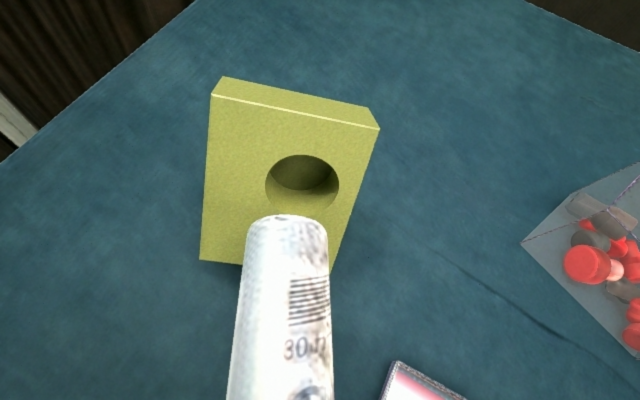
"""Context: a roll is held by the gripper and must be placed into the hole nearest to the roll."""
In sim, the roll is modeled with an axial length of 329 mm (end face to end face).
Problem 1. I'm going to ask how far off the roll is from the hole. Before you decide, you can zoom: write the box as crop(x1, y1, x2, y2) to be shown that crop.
crop(120, 70, 450, 400)
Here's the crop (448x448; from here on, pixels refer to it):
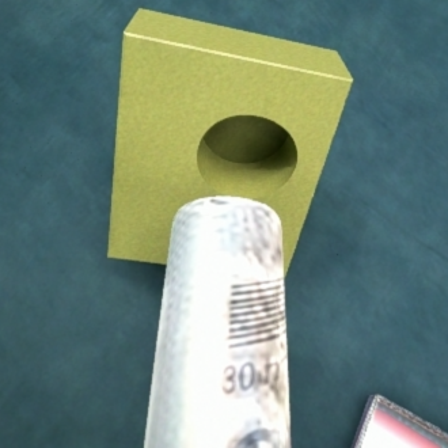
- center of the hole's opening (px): (247, 159)
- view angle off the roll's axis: 63°
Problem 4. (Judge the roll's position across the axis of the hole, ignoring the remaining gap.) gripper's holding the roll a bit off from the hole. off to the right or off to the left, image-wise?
to the left
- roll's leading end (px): (227, 219)
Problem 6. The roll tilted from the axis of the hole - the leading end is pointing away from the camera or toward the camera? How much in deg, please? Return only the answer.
toward, 25°
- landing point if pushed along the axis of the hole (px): (228, 172)
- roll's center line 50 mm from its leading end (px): (220, 383)
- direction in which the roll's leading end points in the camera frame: [-0.01, -0.85, 0.53]
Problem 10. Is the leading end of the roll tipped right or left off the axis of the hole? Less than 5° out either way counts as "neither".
neither
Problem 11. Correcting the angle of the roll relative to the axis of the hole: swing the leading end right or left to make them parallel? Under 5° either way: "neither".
neither
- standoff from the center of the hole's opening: 29 mm
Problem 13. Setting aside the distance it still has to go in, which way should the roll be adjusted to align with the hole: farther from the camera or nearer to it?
Nearer
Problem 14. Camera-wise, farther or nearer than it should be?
Farther
